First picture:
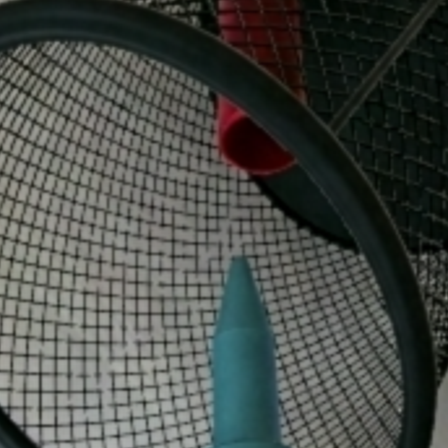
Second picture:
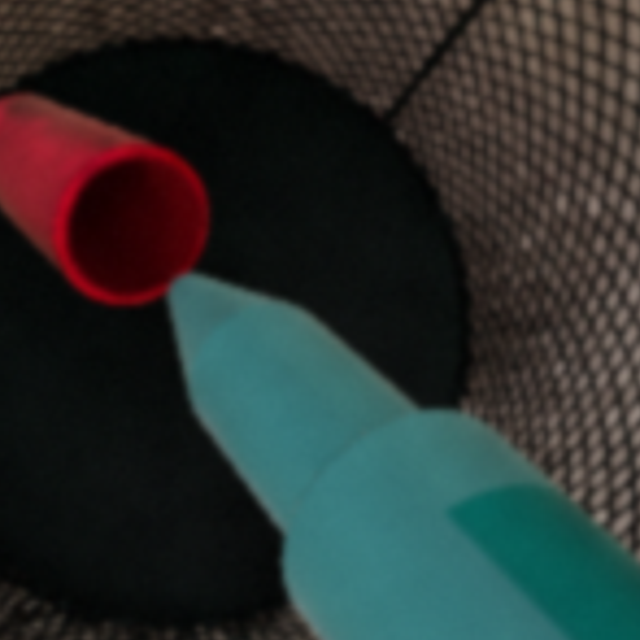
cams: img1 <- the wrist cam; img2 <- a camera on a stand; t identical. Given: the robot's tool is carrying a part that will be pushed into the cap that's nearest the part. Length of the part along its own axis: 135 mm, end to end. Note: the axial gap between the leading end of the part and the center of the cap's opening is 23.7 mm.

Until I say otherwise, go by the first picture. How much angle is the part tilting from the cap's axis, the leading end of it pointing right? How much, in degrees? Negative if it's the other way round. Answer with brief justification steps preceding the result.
Leading end at (239, 260)
30 mm back along its center line: (246, 425)
If it were straight, that would be at (243, 417)
The difference has a component of 2.8 px right
At about 5.87 px/mm, that's 2.8 / 5.87 = 0.5 mm
Its rear end leans asin(0.5 / 30) = 1° that way, so its leading end points left
=> -1

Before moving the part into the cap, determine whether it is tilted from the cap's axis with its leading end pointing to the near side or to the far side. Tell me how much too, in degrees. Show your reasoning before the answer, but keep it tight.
If it were straight, the part would be seen about 55° from end-on
It's seen about 61° from end-on
Its rear end leans 61 - 55 = 6° to the far side, so its leading end points to the near side
=> near side, 6 degrees

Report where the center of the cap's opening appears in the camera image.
(262, 143)

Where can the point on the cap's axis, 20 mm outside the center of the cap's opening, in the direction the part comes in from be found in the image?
(266, 239)

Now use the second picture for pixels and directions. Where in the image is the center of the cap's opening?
(135, 227)

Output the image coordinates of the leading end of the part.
(184, 289)

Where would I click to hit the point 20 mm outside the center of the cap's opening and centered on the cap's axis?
(217, 284)

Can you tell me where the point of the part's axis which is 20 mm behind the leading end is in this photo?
(290, 404)

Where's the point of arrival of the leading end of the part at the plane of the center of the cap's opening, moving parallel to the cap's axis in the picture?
(90, 219)

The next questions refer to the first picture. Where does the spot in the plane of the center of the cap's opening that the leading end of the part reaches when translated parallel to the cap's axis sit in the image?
(236, 145)

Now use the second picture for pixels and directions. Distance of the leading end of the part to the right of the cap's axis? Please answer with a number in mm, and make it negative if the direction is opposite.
-4.5
